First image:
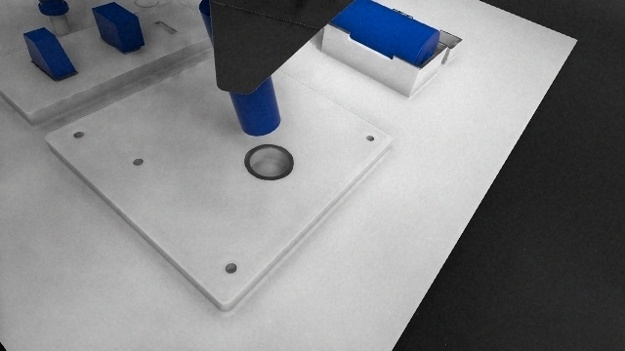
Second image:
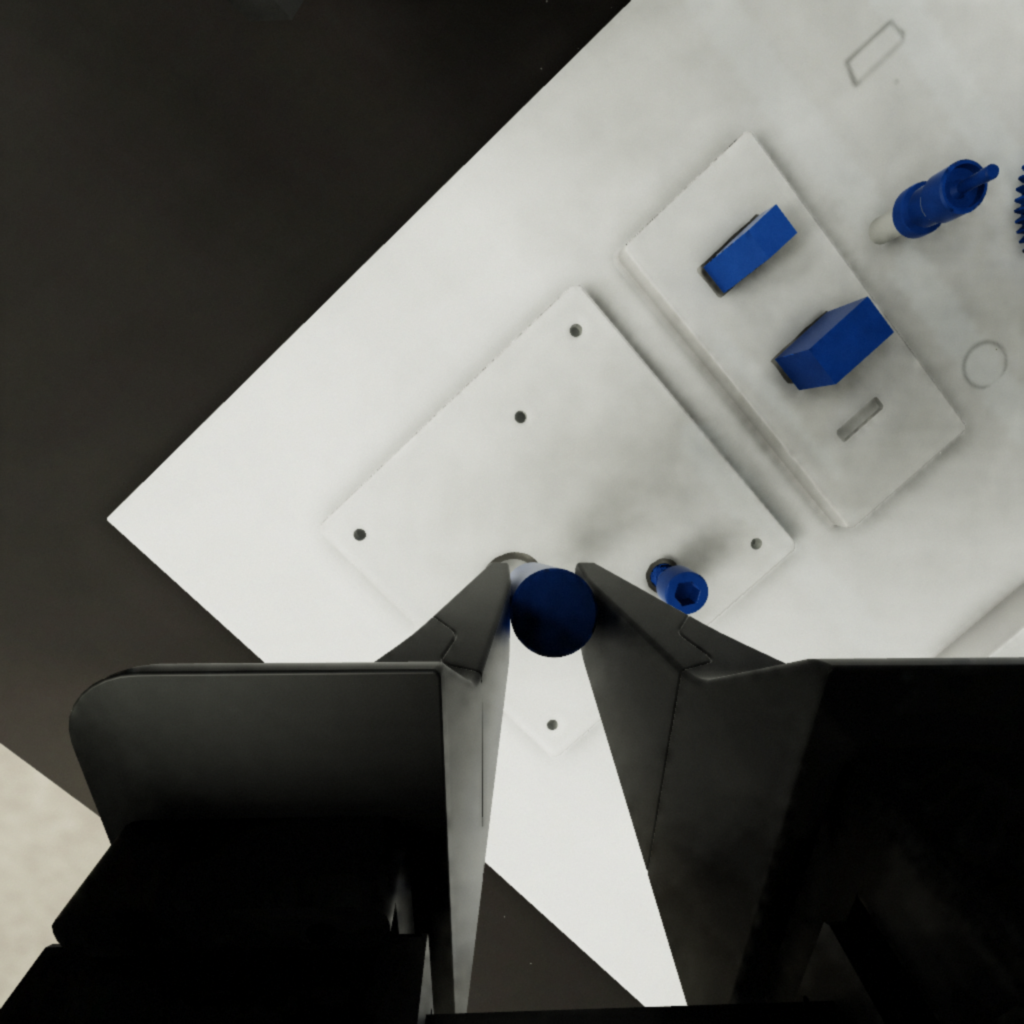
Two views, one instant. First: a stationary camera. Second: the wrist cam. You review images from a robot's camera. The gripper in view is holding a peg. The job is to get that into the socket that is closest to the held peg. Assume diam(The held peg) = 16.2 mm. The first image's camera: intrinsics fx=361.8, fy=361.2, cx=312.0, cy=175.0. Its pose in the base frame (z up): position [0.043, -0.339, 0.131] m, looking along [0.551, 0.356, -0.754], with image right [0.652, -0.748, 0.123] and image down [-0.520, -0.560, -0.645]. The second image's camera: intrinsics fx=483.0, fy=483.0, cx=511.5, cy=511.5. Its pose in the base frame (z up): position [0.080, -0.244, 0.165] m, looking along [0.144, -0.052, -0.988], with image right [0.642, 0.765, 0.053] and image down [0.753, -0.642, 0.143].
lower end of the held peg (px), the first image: (260, 122)
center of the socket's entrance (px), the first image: (269, 161)
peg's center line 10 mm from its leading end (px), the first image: (255, 103)
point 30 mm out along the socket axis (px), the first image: (272, 106)
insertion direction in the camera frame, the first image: [-0.12, 0.64, 0.75]
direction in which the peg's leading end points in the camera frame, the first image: [0.10, 0.61, 0.79]
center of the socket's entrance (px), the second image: (513, 585)
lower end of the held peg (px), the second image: (532, 590)
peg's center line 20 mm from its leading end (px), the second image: (539, 597)
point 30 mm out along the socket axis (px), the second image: (519, 618)
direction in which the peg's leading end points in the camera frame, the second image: [-0.04, 0.08, 1.00]
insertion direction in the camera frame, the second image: [-0.05, -0.14, 0.99]
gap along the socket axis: 19 mm
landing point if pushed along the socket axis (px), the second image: (527, 573)
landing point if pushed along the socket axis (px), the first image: (260, 154)
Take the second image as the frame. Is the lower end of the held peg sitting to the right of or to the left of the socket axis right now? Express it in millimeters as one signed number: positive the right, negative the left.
5
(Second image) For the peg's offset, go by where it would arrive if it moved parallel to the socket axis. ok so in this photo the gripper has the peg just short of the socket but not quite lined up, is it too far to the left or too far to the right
too far to the right
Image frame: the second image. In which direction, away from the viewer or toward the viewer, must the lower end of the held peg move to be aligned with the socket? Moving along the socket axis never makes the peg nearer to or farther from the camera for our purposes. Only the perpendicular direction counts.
away
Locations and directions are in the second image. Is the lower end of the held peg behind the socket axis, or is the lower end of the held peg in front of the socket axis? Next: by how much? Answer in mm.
3 mm in front
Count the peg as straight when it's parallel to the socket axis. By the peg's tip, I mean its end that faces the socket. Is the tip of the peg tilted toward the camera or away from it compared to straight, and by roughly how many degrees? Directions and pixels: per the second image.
Away from the camera, 13°
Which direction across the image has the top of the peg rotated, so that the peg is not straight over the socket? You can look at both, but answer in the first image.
Left
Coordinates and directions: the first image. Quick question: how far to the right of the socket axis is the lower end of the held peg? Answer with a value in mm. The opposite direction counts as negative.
-4
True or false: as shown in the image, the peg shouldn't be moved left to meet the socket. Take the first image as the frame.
True
